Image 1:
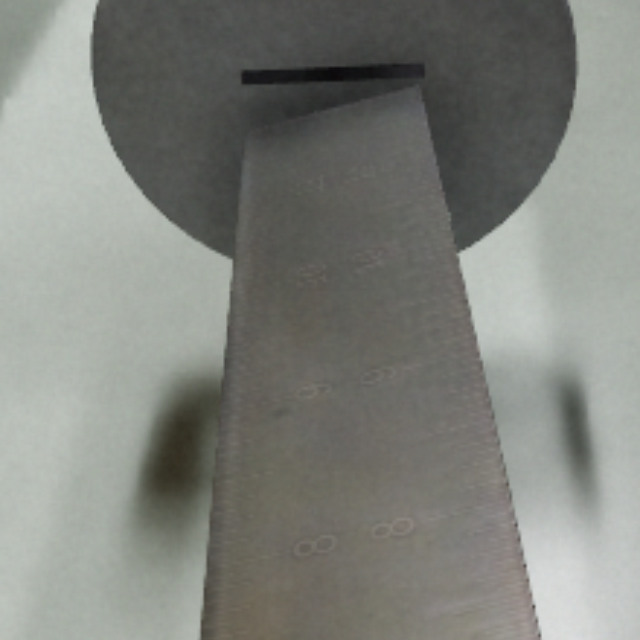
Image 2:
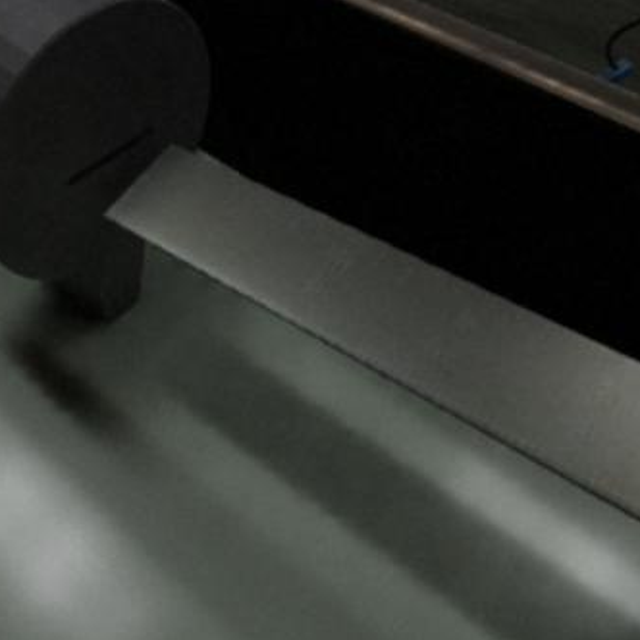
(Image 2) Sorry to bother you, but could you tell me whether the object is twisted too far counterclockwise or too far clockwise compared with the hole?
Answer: Counterclockwise
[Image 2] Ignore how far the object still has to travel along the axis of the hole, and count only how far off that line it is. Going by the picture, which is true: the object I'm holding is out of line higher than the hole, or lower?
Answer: lower
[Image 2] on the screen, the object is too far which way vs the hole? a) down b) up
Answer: a
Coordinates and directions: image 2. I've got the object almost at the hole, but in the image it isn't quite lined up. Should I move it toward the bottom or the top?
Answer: top
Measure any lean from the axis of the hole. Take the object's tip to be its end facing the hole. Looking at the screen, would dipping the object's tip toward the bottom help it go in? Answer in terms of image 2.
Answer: No
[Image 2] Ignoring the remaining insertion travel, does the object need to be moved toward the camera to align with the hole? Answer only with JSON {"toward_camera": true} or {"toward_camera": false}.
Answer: {"toward_camera": true}
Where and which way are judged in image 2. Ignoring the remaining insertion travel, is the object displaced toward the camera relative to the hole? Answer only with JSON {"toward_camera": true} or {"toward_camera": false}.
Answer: {"toward_camera": false}
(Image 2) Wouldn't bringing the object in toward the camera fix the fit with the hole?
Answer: Yes
